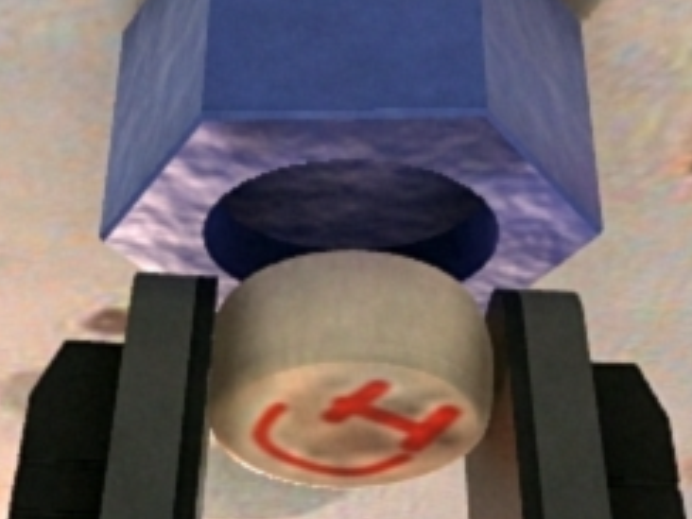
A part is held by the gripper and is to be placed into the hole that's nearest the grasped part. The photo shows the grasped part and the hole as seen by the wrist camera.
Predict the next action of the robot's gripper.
Swing the part's tail end 6° away from the camera, pivoting on its leading end. Shift the part 4.5 mm towards the camera. Then push it straight in.
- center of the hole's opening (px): x=351, y=239
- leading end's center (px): x=349, y=323
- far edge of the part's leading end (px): x=349, y=392
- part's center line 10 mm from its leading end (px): x=350, y=427
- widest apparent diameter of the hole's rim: 297 px
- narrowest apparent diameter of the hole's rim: 147 px
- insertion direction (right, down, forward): [-0.01, -0.81, 0.58]
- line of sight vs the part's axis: 57°
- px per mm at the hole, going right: 11.6
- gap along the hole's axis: 5.7 mm
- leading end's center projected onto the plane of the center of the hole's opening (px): x=349, y=264
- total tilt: 6°
